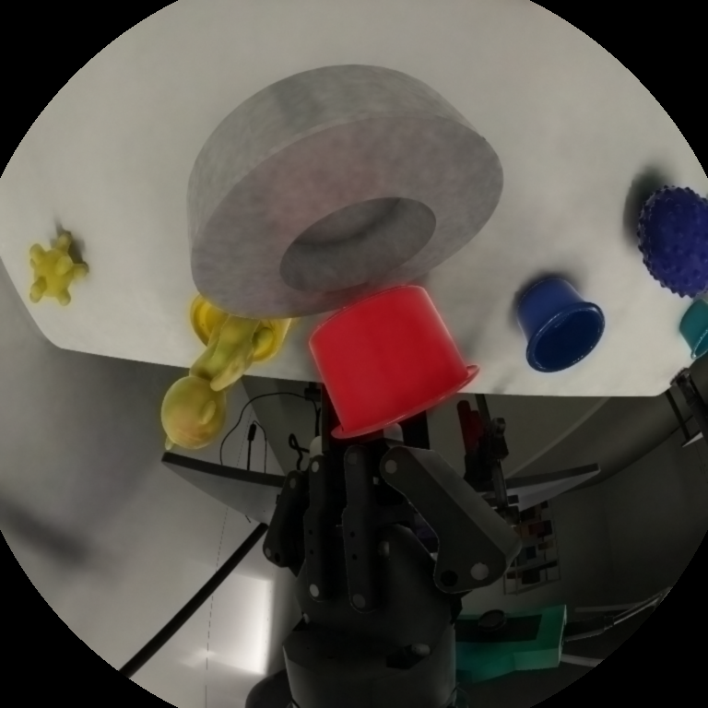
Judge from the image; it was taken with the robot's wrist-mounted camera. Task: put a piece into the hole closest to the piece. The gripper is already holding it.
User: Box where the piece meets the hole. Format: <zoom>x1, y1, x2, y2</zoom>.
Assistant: <zoom>160, 150, 470, 460</zoom>
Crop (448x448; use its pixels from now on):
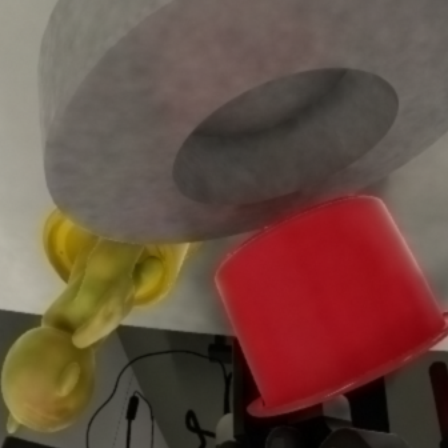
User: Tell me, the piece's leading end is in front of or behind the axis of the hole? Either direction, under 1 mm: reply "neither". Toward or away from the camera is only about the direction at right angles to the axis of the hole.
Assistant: behind
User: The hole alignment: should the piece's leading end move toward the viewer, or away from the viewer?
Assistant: toward
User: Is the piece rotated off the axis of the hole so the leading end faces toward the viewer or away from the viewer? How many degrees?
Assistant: toward, 1°
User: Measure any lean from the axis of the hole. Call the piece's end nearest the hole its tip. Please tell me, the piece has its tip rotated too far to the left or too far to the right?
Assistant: Too far to the left.
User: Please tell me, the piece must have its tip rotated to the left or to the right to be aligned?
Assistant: To the right.
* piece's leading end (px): (297, 237)
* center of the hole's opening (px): (290, 149)
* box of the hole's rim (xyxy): [172, 68, 398, 205]
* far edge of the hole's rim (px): (302, 188)
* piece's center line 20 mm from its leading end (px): (324, 296)
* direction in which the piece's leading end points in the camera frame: [-0.41, -0.90, 0.11]
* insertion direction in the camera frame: [-0.34, -0.93, 0.13]
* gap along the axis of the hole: 15.5 mm
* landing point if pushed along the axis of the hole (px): (280, 193)
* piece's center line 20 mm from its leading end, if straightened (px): (320, 297)
